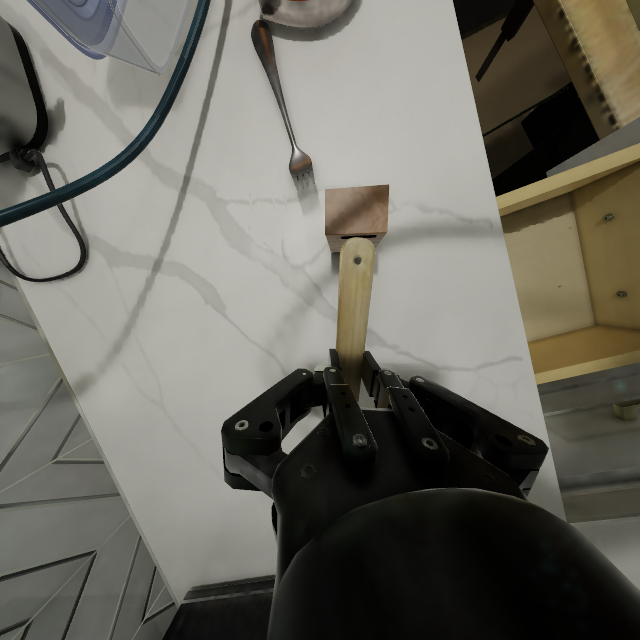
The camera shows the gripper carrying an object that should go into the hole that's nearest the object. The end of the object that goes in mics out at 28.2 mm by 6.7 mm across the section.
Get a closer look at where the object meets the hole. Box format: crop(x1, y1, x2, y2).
crop(290, 210, 440, 360)
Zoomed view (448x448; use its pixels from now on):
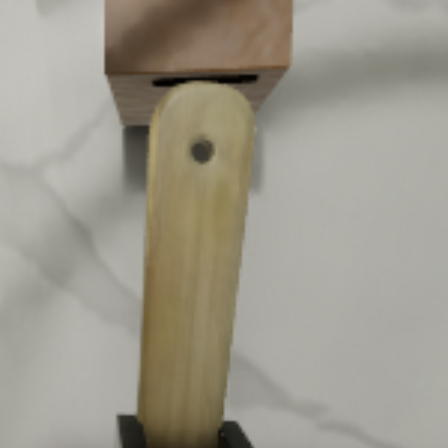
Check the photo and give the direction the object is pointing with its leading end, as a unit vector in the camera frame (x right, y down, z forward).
[0.06, -0.99, -0.16]
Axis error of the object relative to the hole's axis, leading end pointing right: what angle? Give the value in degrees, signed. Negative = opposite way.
4
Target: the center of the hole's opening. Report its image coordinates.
(204, 80)
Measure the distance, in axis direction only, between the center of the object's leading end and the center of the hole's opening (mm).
3.9 mm
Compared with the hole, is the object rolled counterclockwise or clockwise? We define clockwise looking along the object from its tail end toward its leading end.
clockwise
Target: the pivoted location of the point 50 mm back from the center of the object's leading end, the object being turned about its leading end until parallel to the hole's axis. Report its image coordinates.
(202, 272)
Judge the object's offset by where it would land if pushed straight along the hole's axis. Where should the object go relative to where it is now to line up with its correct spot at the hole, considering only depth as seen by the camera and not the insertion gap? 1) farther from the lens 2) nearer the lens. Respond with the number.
1
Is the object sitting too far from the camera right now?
No
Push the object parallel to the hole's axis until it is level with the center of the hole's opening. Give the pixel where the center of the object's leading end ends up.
(206, 67)
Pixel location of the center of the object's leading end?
(206, 83)
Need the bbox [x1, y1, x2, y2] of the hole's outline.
[151, 74, 259, 86]
